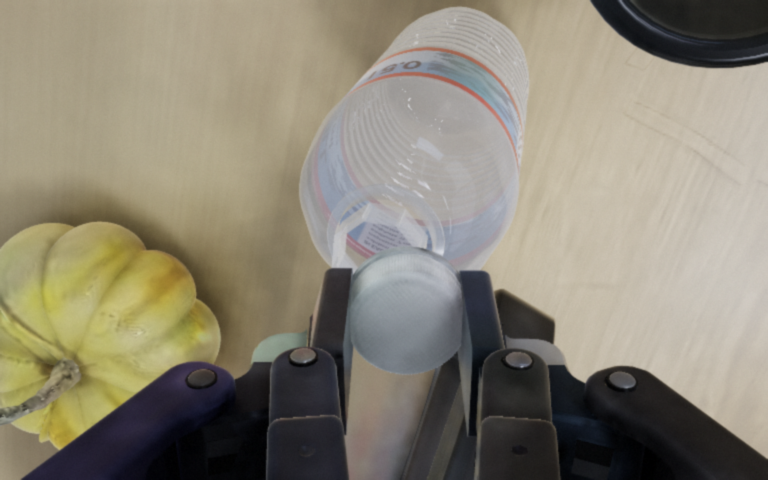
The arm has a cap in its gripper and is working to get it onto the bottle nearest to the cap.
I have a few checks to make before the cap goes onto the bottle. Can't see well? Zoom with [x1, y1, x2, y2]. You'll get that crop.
[320, 140, 610, 430]
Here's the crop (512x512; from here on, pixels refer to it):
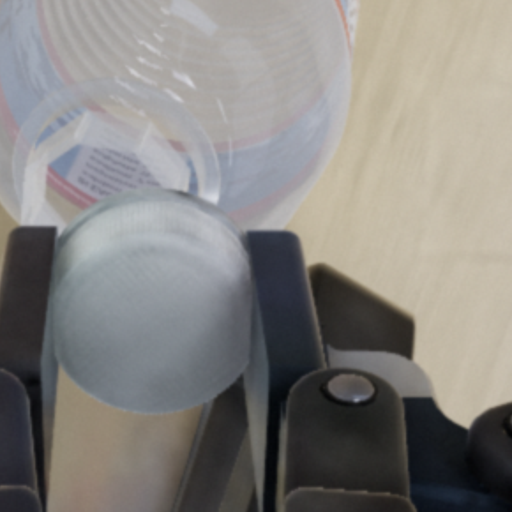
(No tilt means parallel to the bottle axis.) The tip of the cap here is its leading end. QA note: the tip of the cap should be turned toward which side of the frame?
Right
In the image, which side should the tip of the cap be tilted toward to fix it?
Right
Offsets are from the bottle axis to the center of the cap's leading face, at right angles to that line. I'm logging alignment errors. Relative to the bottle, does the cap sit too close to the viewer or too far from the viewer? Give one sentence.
It sits too far from the viewer.
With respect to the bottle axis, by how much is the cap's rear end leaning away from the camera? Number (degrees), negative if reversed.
-3.7
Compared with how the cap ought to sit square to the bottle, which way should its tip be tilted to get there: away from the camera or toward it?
Toward it
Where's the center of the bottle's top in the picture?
(99, 211)
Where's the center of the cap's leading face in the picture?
(152, 281)
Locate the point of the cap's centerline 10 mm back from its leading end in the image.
(153, 319)
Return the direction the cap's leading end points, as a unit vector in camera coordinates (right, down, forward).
[0.01, -0.42, 0.91]
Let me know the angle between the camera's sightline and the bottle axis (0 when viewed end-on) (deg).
29.0
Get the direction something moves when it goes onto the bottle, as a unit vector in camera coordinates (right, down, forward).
[0.19, -0.42, 0.89]
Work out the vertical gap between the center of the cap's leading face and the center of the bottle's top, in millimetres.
4.4
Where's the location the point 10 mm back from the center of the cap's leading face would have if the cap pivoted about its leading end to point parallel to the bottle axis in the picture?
(139, 319)
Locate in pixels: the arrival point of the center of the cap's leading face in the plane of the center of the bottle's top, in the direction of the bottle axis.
(157, 266)
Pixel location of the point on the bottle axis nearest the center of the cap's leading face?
(93, 225)
